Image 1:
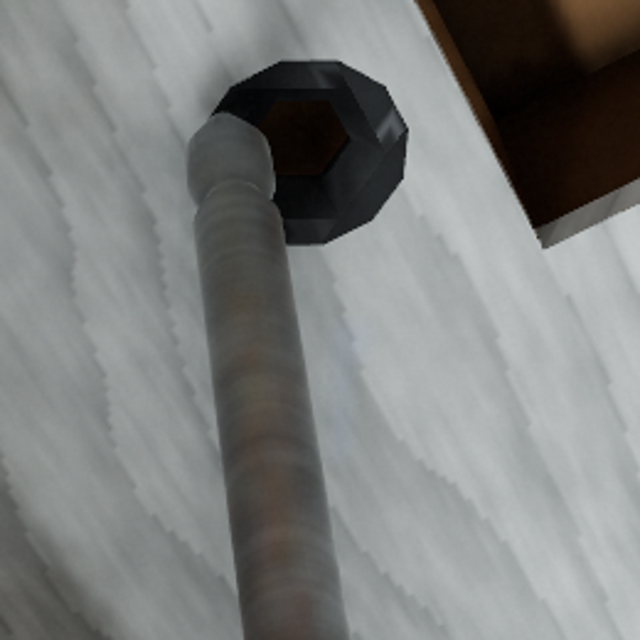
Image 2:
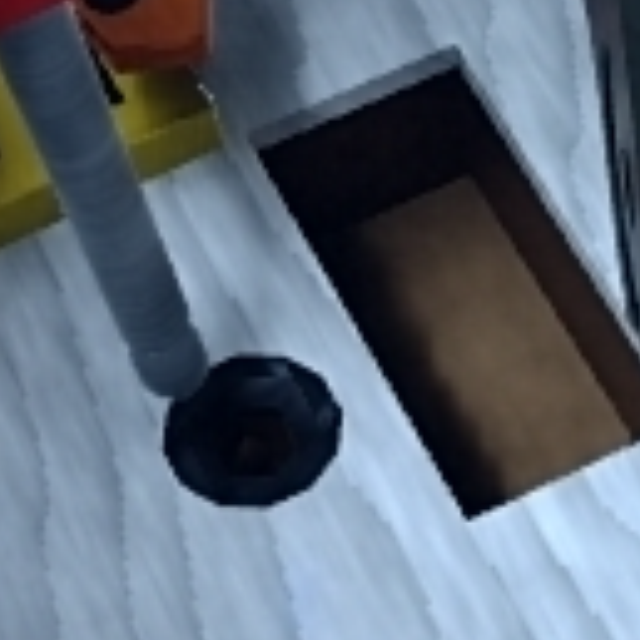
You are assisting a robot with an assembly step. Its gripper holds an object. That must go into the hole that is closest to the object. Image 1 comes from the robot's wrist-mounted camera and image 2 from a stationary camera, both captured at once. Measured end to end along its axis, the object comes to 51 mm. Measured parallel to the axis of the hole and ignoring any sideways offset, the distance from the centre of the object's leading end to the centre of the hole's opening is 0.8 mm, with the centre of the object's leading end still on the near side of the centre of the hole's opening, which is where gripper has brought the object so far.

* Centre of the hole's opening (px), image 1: (303, 154)
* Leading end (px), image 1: (222, 124)
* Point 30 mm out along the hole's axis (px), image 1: (404, 541)
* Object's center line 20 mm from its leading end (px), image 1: (262, 397)
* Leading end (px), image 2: (182, 388)
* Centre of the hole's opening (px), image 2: (252, 430)
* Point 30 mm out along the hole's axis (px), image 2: (160, 88)
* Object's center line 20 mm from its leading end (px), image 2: (103, 199)
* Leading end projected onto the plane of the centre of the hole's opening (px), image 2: (185, 396)
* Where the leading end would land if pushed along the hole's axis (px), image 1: (220, 116)
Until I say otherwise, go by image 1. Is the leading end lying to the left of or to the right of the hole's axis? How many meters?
Left, 0.0034 m
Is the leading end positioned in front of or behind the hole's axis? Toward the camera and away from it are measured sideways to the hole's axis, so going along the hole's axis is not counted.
In front
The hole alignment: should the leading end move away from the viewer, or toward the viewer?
Away
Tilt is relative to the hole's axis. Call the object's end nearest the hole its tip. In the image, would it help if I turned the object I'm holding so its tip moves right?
No
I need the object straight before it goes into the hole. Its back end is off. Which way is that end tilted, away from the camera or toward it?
Away from the camera.
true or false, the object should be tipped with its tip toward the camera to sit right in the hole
false
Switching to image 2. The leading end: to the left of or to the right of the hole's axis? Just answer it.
Left
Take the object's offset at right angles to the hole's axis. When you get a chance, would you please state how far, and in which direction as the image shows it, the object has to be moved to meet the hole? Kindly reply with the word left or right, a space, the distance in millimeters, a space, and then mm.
right 3.1 mm
